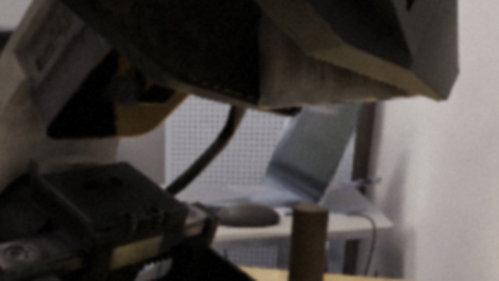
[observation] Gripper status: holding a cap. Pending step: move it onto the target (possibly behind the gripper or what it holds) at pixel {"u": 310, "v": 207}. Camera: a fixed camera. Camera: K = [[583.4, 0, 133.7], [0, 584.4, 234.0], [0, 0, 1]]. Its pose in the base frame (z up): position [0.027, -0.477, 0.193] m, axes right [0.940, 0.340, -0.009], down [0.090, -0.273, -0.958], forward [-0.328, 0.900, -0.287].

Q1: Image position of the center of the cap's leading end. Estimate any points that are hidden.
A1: (337, 103)
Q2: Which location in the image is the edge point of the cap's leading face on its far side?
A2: (337, 104)
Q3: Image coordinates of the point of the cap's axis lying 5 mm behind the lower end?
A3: (337, 74)
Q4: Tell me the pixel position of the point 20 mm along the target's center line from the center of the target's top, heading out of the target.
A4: (319, 103)
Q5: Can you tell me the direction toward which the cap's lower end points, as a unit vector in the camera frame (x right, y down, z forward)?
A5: [0.07, 0.98, 0.18]
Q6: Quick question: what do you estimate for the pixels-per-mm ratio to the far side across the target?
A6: 1.2
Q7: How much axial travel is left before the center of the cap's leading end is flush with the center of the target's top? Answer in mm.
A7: 20.4 mm
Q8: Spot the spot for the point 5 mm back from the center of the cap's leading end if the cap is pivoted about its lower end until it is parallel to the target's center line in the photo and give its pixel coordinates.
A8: (340, 74)
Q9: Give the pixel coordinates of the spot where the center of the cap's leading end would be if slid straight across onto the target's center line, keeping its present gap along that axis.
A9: (319, 101)
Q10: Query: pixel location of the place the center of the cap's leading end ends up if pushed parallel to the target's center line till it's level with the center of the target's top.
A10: (328, 212)
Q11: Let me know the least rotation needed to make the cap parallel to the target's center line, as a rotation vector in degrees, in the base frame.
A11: [5, 5, 0]
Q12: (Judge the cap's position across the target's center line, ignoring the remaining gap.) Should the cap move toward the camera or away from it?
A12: away
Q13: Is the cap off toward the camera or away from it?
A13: toward
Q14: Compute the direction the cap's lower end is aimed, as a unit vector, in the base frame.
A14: [0.09, -0.08, -0.99]
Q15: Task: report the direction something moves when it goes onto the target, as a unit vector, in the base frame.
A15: [0.00, 0.00, -1.00]
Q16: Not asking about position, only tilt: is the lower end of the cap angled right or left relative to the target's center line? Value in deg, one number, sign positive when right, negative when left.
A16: +5.2
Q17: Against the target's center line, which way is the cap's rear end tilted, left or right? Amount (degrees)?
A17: Left, 5.2°
